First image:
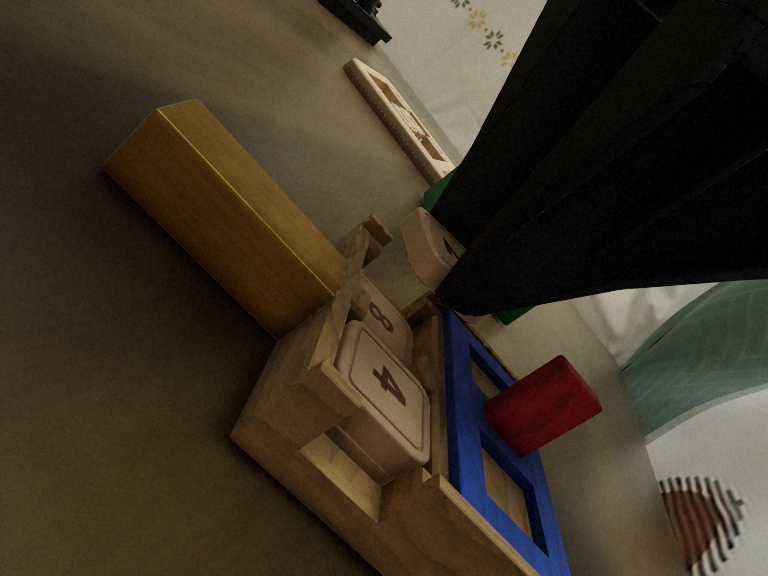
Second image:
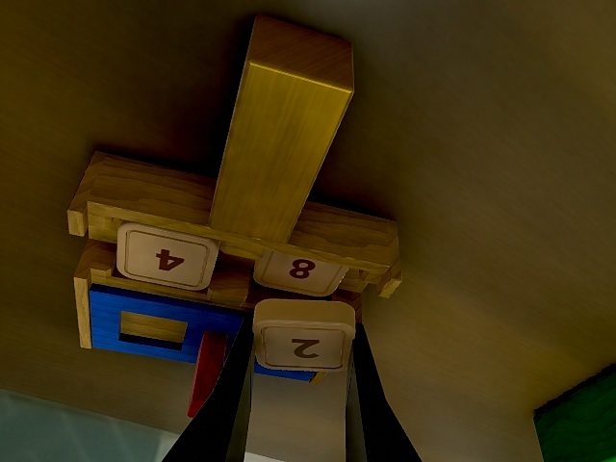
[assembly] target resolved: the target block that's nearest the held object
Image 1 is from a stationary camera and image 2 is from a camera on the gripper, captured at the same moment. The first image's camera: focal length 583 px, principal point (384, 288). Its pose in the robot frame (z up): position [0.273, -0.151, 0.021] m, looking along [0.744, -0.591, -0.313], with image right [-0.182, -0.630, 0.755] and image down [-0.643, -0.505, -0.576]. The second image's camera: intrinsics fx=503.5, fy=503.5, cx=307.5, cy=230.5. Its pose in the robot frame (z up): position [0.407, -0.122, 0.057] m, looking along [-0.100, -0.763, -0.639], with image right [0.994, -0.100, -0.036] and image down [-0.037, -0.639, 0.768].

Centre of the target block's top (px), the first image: (381, 317)
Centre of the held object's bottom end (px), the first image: (436, 273)
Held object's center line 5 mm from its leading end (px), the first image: (450, 262)
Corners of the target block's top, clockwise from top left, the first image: (354, 262), (414, 329), (412, 378), (340, 303)
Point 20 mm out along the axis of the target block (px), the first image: (437, 276)
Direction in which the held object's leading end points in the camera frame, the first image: [-0.73, 0.59, 0.34]
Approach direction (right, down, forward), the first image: [-0.76, 0.58, 0.31]
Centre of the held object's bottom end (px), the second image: (304, 325)
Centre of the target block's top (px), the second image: (302, 269)
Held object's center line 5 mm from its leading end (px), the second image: (304, 341)
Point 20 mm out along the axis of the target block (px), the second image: (299, 325)
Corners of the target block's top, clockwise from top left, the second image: (269, 233), (360, 253), (330, 300), (249, 284)
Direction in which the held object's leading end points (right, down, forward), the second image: [0.04, -0.75, 0.66]
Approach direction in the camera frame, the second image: [0.04, -0.77, 0.64]
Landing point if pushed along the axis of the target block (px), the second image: (307, 270)
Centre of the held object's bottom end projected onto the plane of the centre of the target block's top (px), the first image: (381, 314)
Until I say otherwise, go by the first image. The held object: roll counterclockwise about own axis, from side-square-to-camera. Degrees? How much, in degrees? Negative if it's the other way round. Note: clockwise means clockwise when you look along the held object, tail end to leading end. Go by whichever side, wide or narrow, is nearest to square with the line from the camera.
34.0
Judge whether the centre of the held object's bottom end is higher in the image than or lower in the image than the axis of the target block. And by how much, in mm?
Higher, 0.7 mm
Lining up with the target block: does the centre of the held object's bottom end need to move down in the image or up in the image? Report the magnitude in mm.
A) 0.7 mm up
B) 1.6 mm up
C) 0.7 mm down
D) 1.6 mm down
C
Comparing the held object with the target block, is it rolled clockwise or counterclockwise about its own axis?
Counterclockwise
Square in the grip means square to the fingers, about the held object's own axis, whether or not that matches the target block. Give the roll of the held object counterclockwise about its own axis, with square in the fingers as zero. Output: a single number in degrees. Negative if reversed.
2.2
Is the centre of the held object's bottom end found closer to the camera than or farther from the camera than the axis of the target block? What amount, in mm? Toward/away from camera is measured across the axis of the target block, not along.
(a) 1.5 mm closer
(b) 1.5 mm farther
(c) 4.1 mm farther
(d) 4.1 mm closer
b
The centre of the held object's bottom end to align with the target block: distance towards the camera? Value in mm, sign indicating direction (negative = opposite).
1.5
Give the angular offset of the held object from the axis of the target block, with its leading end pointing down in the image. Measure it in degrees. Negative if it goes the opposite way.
1.3
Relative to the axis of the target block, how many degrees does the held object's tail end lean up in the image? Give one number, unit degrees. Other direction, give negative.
1.3
